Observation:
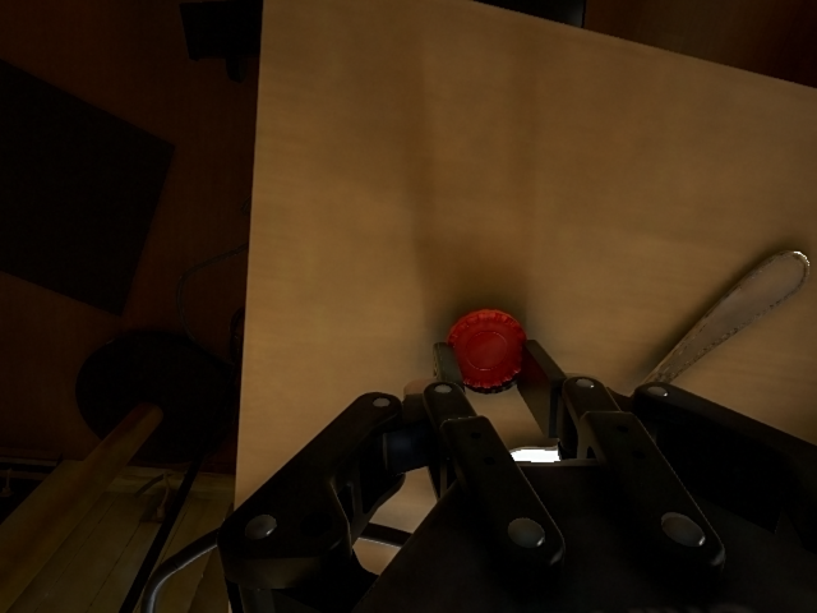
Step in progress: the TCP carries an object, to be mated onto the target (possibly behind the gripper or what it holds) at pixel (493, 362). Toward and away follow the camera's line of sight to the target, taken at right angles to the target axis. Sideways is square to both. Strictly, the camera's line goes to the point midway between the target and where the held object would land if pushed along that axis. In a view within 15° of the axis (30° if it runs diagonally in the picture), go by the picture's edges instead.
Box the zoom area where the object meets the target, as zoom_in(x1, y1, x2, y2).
zoom_in(390, 210, 600, 420)
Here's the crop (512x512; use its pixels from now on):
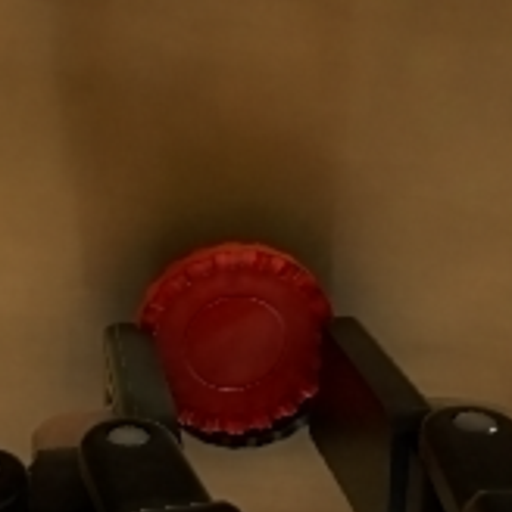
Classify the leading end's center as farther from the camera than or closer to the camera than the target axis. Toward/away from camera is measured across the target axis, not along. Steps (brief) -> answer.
Leading end at (229, 332), target at (250, 370)
Gap along the axis ≈ 3.1 mm
Pushed straight on, it lands at (225, 324)
Its miss has a component of 53.0 px closer to the camera
Scale that way ≈ 5.18 px/mm
Offset = 53.0 / 5.18 = 10.2 mm
Final answer: Closer
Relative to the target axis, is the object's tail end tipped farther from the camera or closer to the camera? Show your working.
If it were straight, the object would be seen about 30° from end-on
It's seen about 27° from end-on
Its tail end leans 30 - 27 = 3° closer to the camera, so its leading end points farther from the camera
Final answer: Closer
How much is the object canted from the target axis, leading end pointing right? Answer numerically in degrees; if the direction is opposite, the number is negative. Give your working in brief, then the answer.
Leading end at (229, 332)
10 mm back along its center line: (243, 359)
If it were straight, that would be at (245, 362)
The difference has a component of 0.1 px left
At about 6.56 px/mm, that's 0.1 / 6.56 = 0.0 mm
Its tail end leans asin(0.0 / 10) = 0° that way
Final answer: 0
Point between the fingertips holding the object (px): (228, 371)
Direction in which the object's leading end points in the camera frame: [-0.04, -0.32, 0.95]
